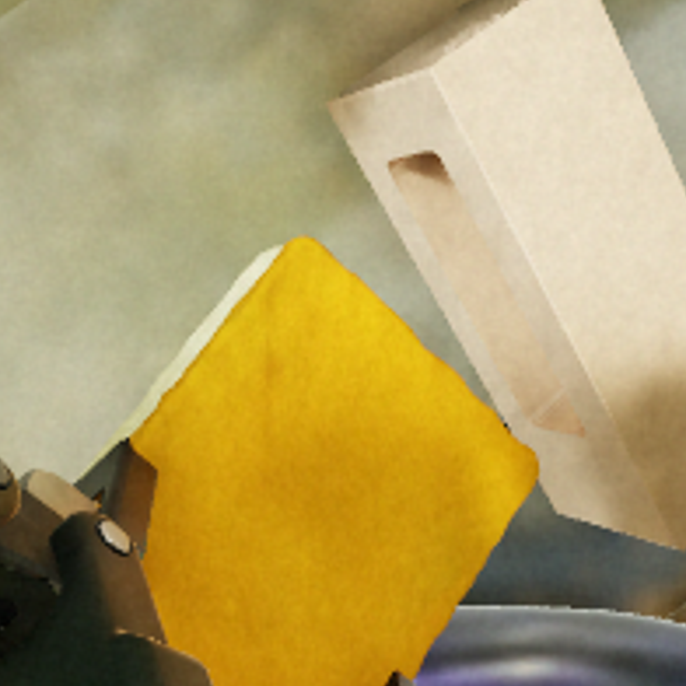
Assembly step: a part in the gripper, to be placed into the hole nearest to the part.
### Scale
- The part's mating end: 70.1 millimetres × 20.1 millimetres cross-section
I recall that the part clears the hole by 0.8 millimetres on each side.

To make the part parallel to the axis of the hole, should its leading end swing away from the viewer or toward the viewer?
toward
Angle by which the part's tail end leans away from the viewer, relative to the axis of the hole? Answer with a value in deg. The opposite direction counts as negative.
-2
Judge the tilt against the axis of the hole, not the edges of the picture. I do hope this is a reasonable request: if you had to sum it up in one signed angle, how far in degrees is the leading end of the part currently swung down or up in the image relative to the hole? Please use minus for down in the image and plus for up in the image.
+14°
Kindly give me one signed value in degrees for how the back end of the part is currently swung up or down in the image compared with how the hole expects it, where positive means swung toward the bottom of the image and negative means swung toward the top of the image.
+14°
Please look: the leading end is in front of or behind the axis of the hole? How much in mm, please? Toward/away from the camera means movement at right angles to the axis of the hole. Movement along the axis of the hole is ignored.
in front, 11 mm
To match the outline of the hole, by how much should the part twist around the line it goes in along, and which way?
Clockwise, 5°.
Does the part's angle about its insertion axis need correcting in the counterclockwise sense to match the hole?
No.
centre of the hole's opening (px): (487, 301)
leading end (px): (413, 353)
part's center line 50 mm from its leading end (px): (266, 560)
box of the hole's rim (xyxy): [382, 149, 590, 438]
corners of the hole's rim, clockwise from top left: (382, 160), (436, 149), (590, 438), (530, 426)
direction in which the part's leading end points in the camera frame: [0.55, -0.77, 0.33]
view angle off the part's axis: 66°
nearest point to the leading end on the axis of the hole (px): (401, 372)
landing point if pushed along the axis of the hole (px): (503, 280)
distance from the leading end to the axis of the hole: 11 mm
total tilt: 14°
